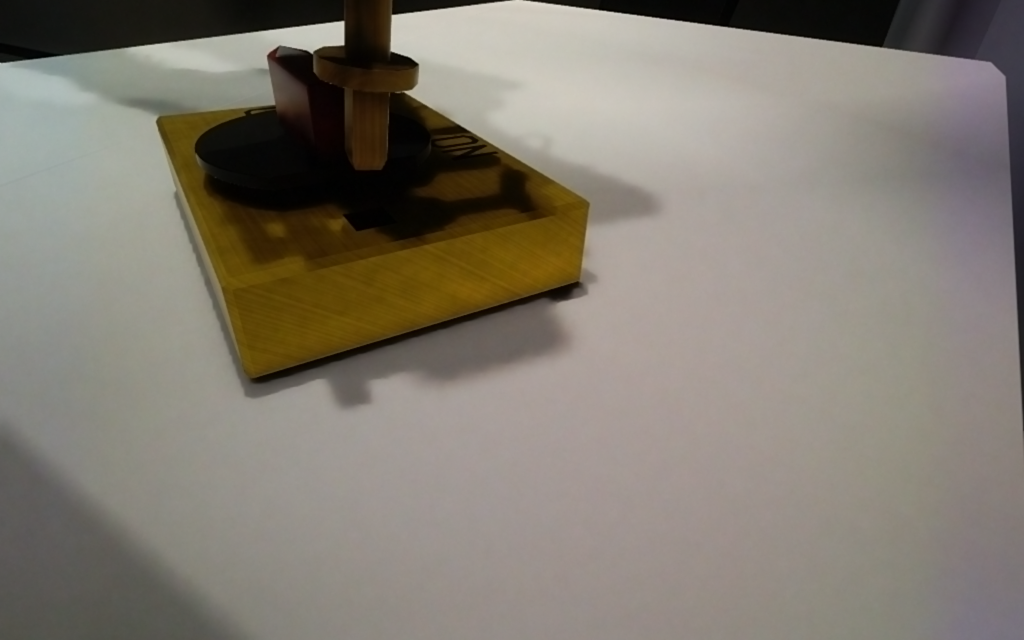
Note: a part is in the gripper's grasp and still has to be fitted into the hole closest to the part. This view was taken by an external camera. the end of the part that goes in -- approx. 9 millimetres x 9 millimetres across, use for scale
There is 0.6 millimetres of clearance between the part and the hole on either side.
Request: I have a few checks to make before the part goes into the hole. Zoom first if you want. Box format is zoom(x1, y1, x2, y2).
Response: zoom(230, 10, 470, 250)
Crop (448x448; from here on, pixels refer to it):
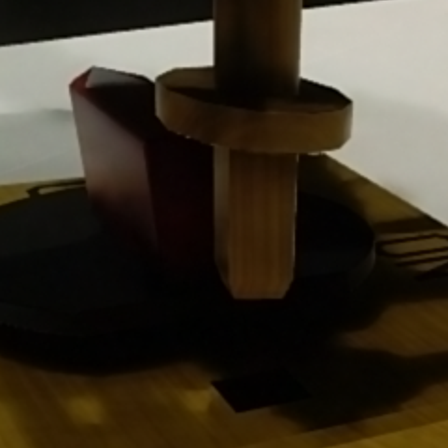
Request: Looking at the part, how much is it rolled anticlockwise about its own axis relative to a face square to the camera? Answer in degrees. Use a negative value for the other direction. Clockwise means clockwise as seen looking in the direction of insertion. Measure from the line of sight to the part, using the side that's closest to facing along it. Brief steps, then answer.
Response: Across its lower end, its midline runs from (224,290) to (280,290)
Square to the camera, that would run from (223,288) to (281,292)
So it's rolled about 15° anticlockwise
=> 15
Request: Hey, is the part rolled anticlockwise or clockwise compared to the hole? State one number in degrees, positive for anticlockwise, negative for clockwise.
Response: -6
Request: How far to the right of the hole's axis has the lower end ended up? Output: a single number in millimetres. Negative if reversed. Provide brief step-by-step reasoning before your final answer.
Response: Lower end at (253,290), hole at (261,389)
Gap along the axis ≈ 15.4 mm
Pushed straight in, it lands at (263,389)
Its miss has a component of 2.1 px to the right
Scale that way ≈ 6.82 px/mm
Offset = 2.1 / 6.82 = 0.3 mm
=> 0.3
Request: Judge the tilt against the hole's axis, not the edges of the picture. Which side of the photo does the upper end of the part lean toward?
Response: The right.
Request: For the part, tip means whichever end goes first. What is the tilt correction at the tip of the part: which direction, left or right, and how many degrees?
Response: Right, 6°
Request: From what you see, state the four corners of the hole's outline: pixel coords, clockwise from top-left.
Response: (214,382), (281,370), (308,396), (238,410)
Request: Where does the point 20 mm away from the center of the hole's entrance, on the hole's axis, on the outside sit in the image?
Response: (247,258)
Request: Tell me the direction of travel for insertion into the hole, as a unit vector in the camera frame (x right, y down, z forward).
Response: [-0.04, 0.82, 0.57]
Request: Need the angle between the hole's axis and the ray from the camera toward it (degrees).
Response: 65°
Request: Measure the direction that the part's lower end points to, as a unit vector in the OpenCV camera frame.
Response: [-0.15, 0.82, 0.55]
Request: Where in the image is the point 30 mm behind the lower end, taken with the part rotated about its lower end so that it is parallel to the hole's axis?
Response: (229,60)
